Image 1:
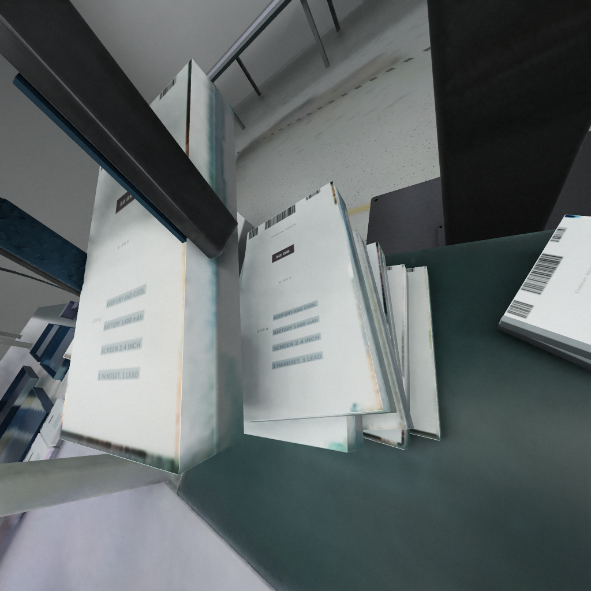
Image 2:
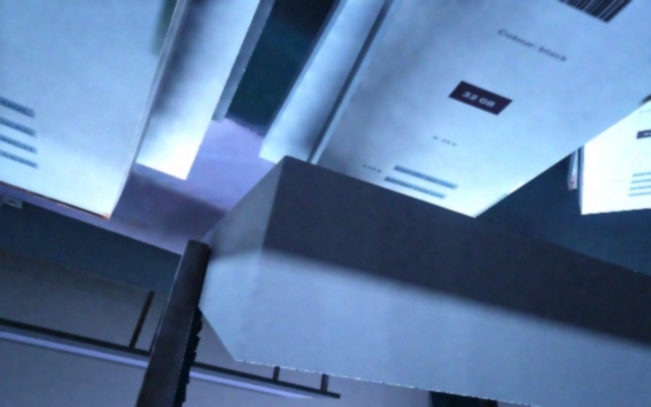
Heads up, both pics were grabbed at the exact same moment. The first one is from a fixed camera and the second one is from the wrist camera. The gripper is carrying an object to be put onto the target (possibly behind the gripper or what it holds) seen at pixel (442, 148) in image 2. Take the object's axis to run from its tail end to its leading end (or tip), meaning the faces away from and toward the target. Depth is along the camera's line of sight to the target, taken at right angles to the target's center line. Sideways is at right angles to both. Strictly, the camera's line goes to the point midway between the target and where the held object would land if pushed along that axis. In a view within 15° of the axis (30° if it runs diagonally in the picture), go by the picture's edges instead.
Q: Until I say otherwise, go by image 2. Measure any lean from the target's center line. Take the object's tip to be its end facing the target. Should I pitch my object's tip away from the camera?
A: Yes.
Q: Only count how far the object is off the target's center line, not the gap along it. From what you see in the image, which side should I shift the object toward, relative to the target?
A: The right
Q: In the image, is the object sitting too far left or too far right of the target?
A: Left
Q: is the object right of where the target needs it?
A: no
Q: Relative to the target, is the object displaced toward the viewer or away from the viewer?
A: Toward the viewer
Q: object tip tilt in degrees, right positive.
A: 6
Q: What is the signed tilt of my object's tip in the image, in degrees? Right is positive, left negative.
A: 6°
